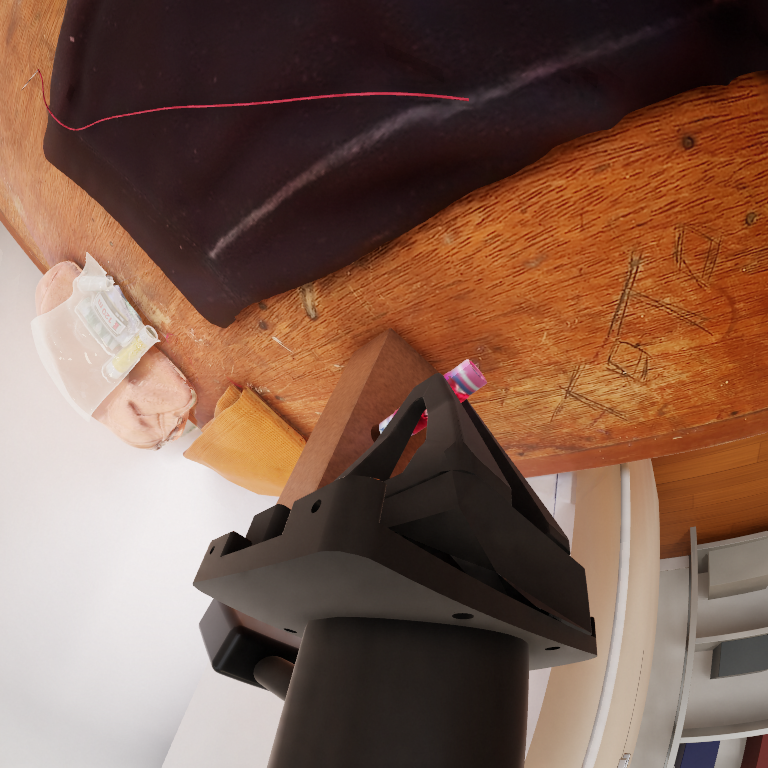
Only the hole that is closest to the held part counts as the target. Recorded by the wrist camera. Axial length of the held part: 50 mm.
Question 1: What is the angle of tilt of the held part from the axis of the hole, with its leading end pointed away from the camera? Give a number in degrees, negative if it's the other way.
-16
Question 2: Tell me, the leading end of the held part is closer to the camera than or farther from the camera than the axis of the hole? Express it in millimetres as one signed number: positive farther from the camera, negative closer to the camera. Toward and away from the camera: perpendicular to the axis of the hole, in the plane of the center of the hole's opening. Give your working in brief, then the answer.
Leading end at [388, 434], hole at [383, 437]
Gap along the axis ≈ 4.1 mm
Pushed straight in, it lands at [382, 436]
Its miss has a component of 0.9 px closer to the camera
Scale that way ≈ 1.63 px/mm
Offset = 0.9 / 1.63 = 0.6 mm
=> -0.6
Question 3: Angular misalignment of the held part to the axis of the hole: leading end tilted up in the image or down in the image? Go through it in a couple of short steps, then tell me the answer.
Leading end at [388, 434]
50 mm back along its center line: [477, 370]
If it were straight, that would be at [476, 401]
The difference has a component of 29.5 px up in the image
At about 2.64 px/mm, that's 29.5 / 2.64 = 11.2 mm
Its back end leans asin(11.2 / 50) = 13° that way, so its leading end points down in the image
=> Down
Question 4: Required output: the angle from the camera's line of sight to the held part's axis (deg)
60
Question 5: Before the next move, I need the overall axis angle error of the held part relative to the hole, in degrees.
21
